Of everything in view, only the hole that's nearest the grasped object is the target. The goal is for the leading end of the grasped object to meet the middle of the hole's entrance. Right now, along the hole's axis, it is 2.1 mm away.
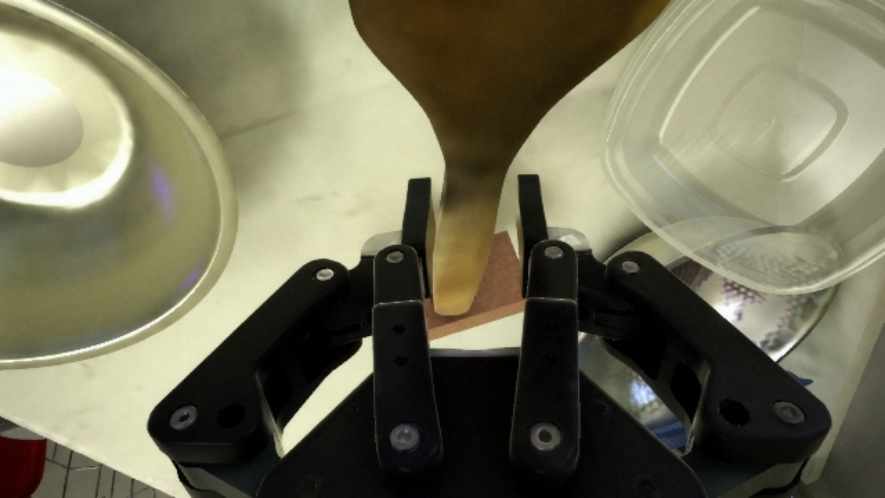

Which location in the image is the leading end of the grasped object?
(451, 307)
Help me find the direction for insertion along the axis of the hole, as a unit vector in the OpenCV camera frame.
[-0.02, 0.36, 0.93]
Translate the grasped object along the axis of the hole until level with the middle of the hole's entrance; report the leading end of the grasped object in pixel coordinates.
(451, 308)
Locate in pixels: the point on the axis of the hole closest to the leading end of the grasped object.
(453, 296)
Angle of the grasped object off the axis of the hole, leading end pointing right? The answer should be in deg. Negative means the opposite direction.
-1
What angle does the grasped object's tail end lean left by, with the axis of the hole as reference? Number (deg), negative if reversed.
-1
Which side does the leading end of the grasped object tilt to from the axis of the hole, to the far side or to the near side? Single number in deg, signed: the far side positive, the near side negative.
1
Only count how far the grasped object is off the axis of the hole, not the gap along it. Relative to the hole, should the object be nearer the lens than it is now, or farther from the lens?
Farther
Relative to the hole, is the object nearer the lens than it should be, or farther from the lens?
Nearer
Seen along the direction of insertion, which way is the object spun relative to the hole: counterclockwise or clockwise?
It's spun clockwise.
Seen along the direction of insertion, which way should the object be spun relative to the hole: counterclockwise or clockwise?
It should be spun counterclockwise.
